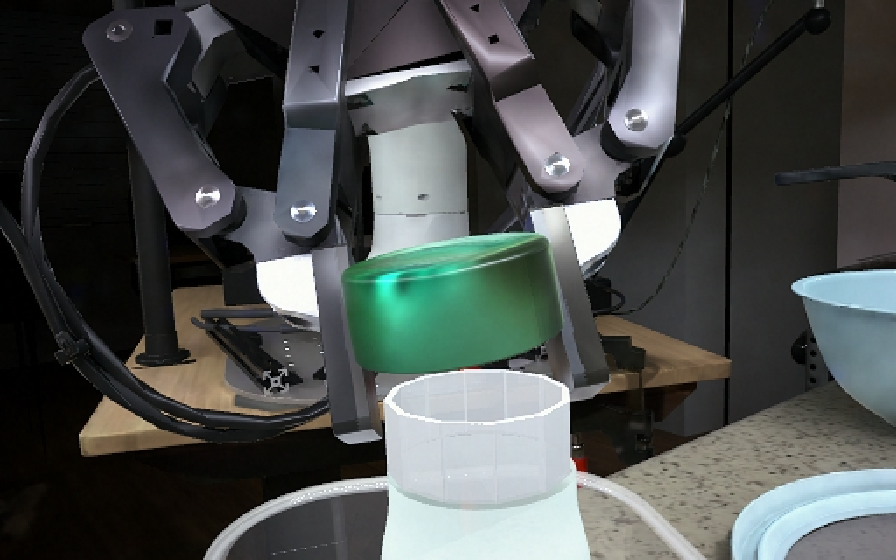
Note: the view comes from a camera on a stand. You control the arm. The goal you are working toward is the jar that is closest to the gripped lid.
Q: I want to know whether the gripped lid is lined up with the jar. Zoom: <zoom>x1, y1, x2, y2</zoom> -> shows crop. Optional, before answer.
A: <zoom>310, 170, 650, 510</zoom>
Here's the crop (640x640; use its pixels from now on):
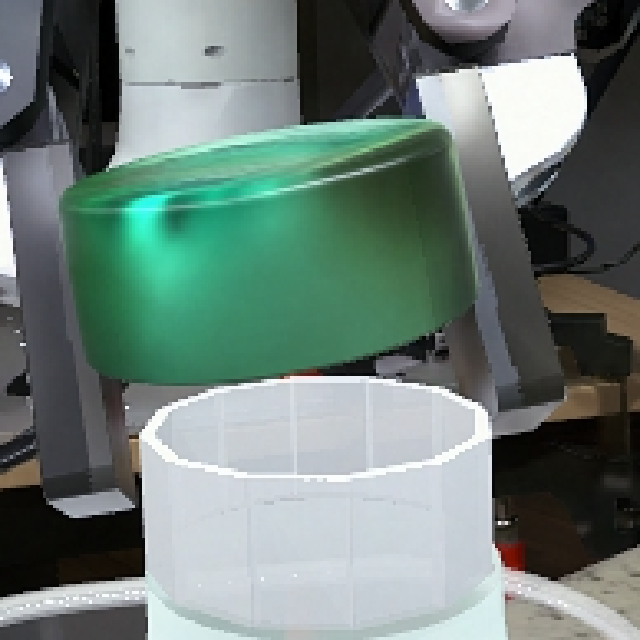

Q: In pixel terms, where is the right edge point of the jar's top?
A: (491, 416)

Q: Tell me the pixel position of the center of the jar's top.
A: (316, 422)

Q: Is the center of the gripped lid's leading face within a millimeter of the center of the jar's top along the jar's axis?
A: no

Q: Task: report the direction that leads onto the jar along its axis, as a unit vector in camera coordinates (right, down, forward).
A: [0.04, 0.99, 0.13]

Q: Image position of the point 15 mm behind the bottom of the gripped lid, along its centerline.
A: (256, 178)

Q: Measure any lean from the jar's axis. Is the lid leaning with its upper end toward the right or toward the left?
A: Its upper end is leaning toward the left.

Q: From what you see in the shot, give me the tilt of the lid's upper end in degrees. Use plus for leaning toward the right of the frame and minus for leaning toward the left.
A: -8°

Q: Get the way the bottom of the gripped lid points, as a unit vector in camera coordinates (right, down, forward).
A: [0.17, 0.97, 0.16]

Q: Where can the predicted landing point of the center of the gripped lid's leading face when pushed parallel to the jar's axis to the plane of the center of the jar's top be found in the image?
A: (285, 416)

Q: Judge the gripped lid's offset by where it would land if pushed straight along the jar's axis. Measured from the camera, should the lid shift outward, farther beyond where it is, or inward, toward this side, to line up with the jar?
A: Inward

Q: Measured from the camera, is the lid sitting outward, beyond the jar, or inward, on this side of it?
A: Outward

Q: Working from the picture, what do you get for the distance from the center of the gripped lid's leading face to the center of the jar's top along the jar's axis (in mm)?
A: 10.4 mm

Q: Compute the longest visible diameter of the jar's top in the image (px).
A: 347 px

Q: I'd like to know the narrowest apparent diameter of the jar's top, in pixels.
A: 103 px

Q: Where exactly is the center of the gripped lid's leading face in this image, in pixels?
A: (281, 319)

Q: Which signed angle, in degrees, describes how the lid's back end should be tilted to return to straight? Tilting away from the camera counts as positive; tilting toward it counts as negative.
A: +2°
